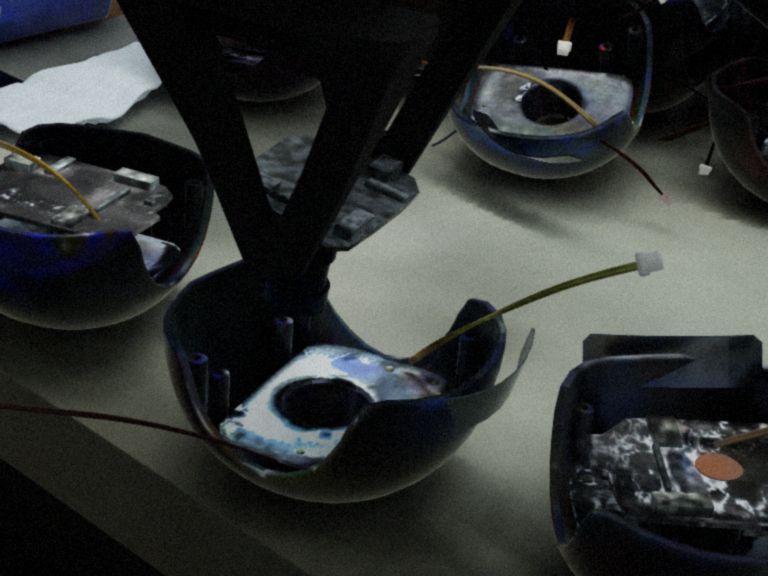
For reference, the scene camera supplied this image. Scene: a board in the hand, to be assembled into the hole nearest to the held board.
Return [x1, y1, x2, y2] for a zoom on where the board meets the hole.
[150, 190, 460, 500]
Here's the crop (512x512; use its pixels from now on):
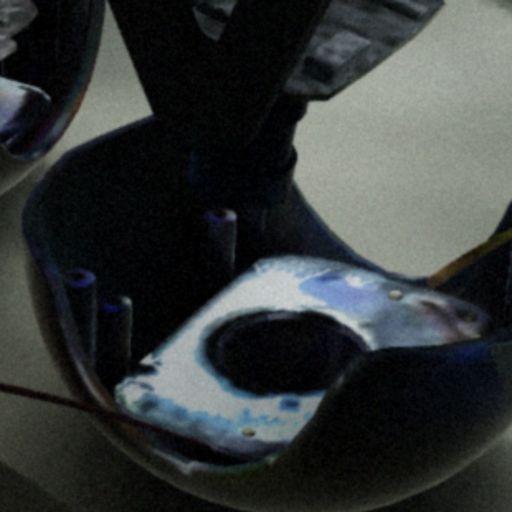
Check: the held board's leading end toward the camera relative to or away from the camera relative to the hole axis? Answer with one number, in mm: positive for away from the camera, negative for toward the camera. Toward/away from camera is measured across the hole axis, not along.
3
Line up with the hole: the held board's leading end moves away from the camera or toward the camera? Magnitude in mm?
Toward, 3 mm
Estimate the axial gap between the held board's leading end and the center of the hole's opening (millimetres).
27 mm
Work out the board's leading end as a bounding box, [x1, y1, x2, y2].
[186, 153, 289, 213]
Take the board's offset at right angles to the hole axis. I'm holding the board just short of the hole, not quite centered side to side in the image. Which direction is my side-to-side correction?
Rightward.
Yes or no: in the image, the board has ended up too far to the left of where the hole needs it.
Yes
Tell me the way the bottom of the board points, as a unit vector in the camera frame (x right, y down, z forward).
[-0.20, 0.83, 0.53]
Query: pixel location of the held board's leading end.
(238,183)
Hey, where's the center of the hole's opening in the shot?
(294,350)
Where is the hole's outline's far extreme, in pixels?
(296,311)
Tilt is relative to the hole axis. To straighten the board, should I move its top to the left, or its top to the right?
Top to the left
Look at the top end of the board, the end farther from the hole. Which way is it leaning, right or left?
Right
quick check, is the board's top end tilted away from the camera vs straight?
no
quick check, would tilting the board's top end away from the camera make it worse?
no
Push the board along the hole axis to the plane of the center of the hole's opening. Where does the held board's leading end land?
(228,335)
